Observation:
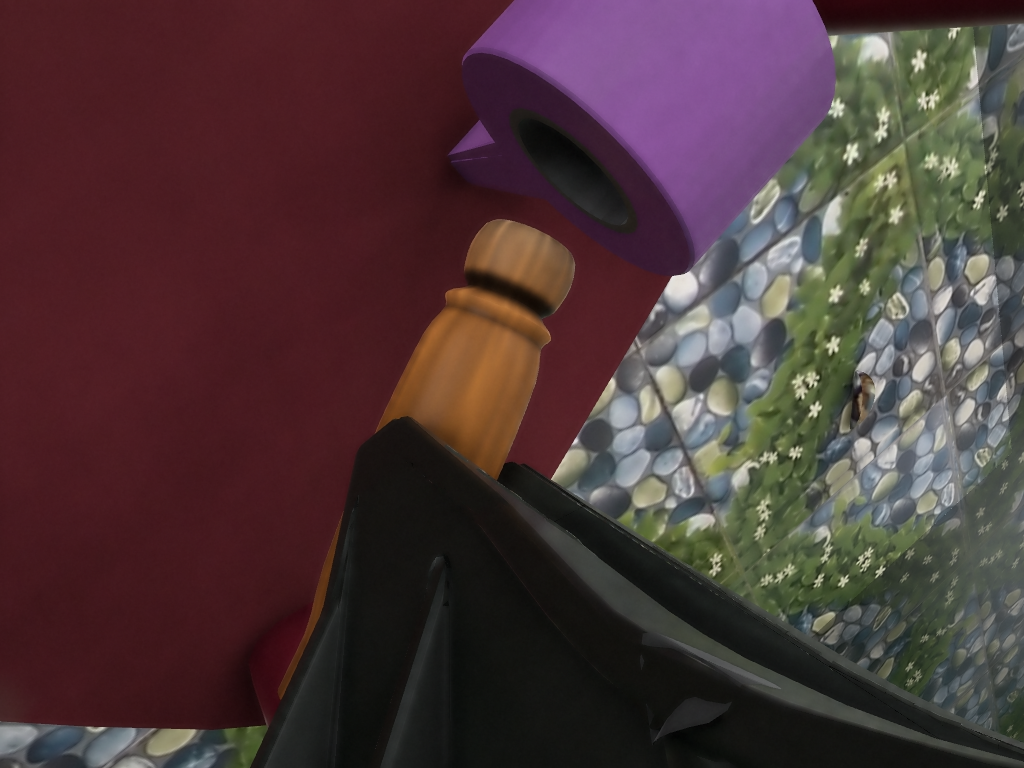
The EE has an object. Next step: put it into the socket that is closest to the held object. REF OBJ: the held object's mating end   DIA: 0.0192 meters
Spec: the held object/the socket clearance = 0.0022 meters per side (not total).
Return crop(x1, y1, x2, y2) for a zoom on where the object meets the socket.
crop(340, 40, 780, 480)
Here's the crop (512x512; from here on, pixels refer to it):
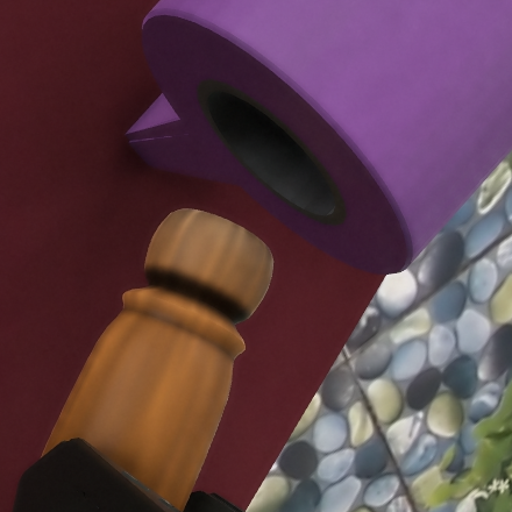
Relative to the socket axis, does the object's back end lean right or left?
Right
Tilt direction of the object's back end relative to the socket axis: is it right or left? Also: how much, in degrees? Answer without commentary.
Right, 17 degrees
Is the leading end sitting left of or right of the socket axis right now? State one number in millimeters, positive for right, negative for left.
2
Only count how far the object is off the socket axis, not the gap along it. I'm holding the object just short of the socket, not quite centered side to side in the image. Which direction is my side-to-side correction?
Leftward.
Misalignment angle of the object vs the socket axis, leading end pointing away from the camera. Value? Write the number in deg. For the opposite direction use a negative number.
7
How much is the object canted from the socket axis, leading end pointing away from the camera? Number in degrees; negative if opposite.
7
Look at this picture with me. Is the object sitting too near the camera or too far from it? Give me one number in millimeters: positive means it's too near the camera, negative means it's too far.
-5 mm
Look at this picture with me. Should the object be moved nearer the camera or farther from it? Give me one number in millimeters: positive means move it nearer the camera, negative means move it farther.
+5 mm
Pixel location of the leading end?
[224, 232]
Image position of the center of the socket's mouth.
[270, 155]
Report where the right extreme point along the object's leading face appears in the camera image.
[275, 258]
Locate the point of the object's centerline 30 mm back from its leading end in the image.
[140, 419]
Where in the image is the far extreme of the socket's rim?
[255, 173]
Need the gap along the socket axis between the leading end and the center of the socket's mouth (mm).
12 mm
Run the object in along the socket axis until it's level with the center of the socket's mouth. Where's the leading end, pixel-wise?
[276, 174]
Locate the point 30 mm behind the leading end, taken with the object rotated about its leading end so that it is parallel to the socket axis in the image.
[86, 385]
